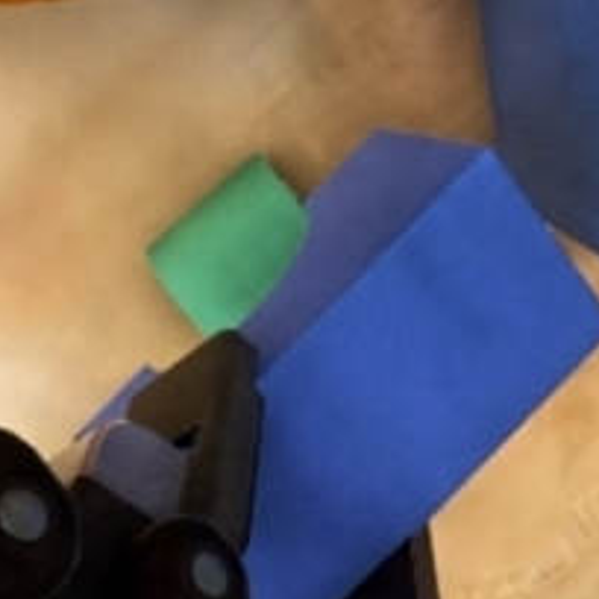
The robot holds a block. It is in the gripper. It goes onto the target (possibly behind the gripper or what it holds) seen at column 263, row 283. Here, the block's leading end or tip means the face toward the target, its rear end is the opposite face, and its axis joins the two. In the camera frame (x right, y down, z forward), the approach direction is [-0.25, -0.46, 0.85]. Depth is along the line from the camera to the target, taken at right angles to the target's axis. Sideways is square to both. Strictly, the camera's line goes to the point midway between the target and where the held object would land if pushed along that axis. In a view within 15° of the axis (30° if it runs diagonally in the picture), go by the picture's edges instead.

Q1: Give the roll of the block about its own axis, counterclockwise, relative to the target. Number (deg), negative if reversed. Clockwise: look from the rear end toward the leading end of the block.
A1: +1.7
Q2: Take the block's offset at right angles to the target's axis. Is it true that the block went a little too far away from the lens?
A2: No
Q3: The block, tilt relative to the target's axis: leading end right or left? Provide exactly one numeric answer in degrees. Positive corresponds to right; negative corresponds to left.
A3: -7.8
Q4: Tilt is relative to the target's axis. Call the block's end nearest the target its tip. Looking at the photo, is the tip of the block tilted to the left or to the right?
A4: To the left.
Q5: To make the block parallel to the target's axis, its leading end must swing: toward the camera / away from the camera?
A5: toward
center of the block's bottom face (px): (293, 349)
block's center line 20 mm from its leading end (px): (329, 388)
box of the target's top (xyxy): [188, 220, 337, 349]
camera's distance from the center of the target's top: 17.8 cm
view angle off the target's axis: 22.9°
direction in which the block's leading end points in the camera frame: [-0.35, -0.34, 0.87]
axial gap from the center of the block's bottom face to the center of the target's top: 37.6 mm
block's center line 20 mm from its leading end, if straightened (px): (317, 403)
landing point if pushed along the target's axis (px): (260, 276)
